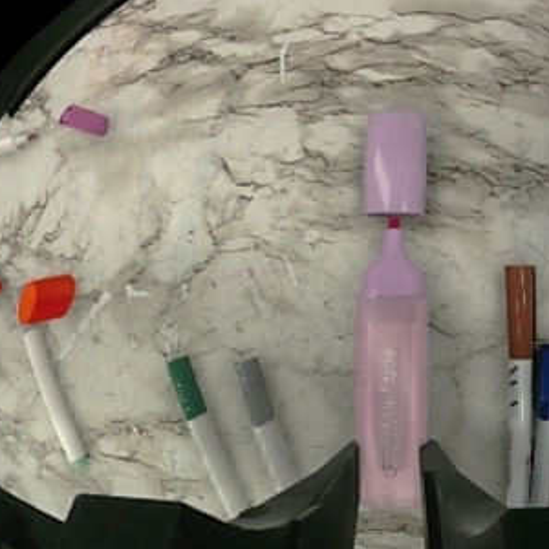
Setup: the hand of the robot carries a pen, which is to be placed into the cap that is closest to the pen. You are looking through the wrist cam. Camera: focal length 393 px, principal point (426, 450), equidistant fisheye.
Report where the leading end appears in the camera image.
(394, 217)
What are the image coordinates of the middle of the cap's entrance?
(394, 214)
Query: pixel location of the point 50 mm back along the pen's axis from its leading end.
(391, 351)
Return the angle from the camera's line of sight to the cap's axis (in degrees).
83°
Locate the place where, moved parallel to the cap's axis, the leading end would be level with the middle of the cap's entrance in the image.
(394, 210)
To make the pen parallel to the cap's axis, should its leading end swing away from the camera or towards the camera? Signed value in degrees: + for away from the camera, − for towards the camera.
-13
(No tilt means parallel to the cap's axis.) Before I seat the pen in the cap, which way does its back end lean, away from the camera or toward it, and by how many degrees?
Toward the camera, by 13 degrees.
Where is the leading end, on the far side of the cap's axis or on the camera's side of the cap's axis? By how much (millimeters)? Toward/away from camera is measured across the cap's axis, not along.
Hard to tell from this view: probably between 32.0 mm to the camera's side and 6.0 mm to the camera's side. I'd look again from closer, or from another side.
